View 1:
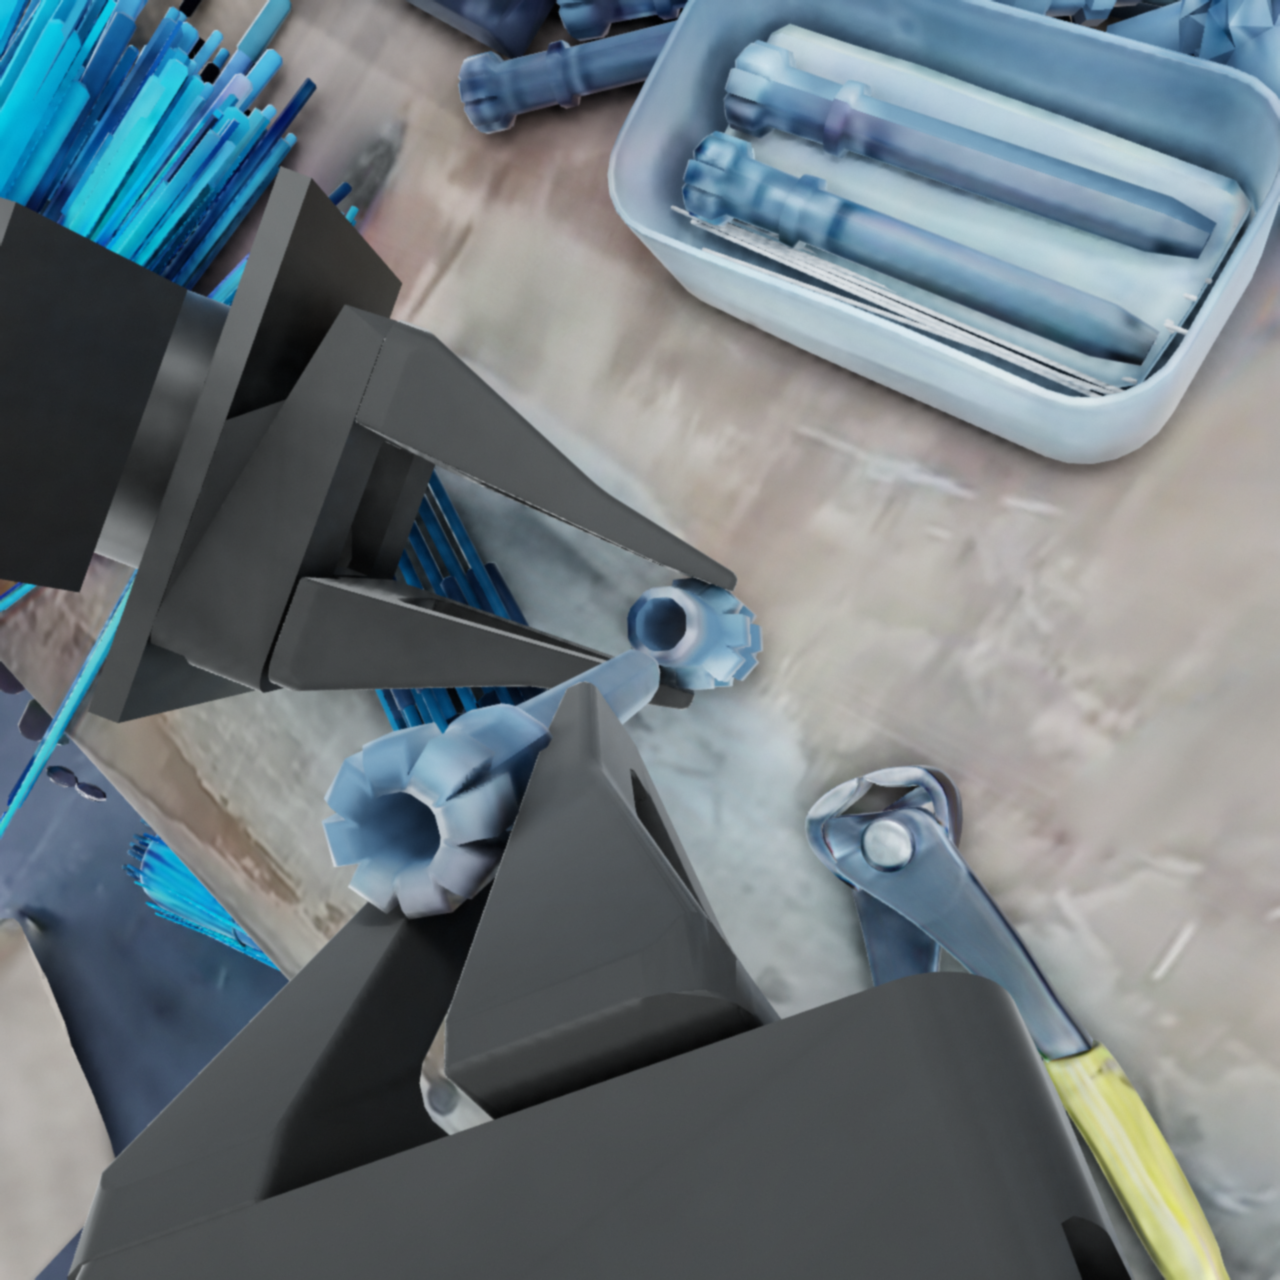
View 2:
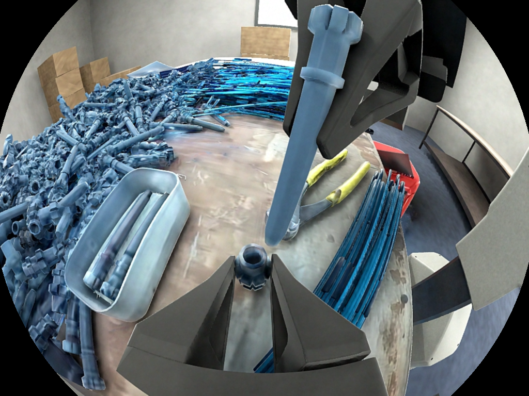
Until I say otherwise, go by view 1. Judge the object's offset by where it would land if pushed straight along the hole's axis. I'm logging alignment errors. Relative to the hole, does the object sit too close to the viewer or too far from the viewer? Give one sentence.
It sits too close to the viewer.

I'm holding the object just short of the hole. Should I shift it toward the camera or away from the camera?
I should shift it away from the camera.

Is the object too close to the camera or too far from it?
Too close

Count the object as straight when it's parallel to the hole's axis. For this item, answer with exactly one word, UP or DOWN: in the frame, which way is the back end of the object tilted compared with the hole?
DOWN

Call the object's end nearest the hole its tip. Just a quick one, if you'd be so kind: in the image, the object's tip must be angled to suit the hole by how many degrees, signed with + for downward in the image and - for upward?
+10°

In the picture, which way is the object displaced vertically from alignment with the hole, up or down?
Down

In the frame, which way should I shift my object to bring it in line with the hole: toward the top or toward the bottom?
top

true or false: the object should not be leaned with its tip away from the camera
true
